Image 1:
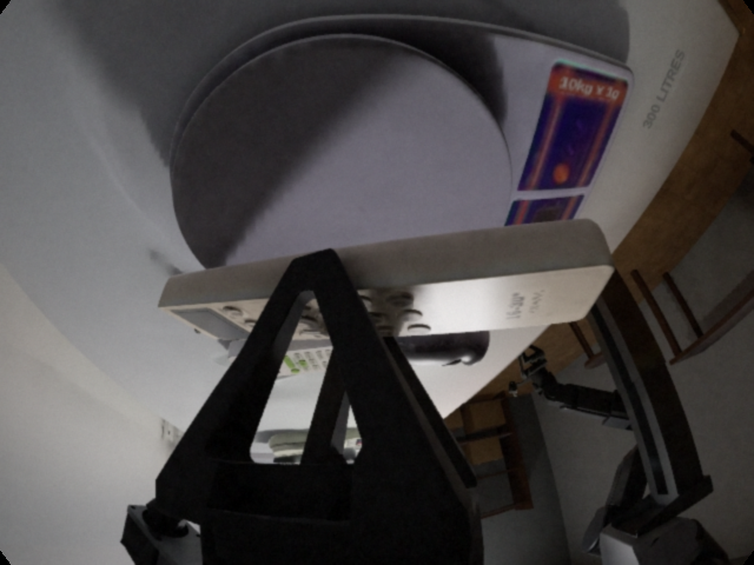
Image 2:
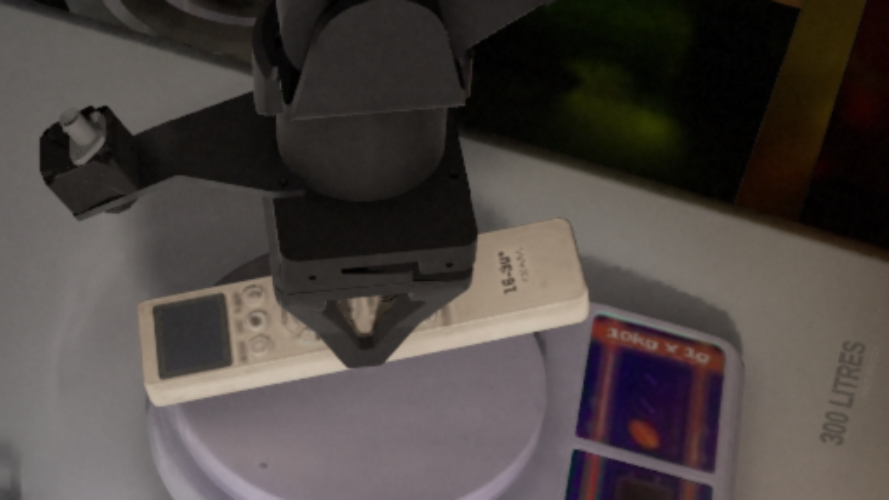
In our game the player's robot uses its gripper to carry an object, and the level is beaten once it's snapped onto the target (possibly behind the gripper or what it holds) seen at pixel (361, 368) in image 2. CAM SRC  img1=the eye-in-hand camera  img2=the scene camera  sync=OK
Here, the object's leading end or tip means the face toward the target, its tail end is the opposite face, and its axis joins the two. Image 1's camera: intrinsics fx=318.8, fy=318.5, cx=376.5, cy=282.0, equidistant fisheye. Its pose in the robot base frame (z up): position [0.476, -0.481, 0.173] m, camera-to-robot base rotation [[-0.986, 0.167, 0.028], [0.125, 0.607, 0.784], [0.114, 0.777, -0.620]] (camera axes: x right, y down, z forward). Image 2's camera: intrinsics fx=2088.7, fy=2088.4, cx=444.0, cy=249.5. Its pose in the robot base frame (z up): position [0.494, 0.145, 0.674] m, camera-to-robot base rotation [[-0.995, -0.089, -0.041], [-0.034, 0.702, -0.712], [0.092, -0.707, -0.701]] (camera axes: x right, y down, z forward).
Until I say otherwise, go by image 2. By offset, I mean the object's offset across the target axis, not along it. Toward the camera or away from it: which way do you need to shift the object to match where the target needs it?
Away
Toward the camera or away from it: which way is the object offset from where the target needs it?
Toward
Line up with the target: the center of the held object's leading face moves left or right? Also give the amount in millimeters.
0 mm
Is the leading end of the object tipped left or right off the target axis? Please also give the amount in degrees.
11 degrees right
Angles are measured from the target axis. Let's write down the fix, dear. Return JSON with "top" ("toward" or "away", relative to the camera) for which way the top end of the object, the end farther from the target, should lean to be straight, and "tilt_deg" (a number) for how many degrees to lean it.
{"top": "away", "tilt_deg": 9}
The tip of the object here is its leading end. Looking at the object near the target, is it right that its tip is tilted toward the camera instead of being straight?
No
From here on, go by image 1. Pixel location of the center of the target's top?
[344, 224]
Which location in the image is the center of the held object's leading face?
[349, 274]
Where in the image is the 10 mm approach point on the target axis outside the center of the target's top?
[346, 241]
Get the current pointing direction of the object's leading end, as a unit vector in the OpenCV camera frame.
[0.06, -0.88, 0.48]
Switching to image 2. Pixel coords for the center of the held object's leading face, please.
[366, 326]
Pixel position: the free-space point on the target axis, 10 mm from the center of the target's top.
[363, 350]
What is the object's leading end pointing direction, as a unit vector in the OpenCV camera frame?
[0.11, 0.60, 0.79]
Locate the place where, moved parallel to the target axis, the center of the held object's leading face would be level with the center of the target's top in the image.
[362, 371]
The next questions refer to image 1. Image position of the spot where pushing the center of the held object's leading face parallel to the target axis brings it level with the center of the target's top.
[346, 227]
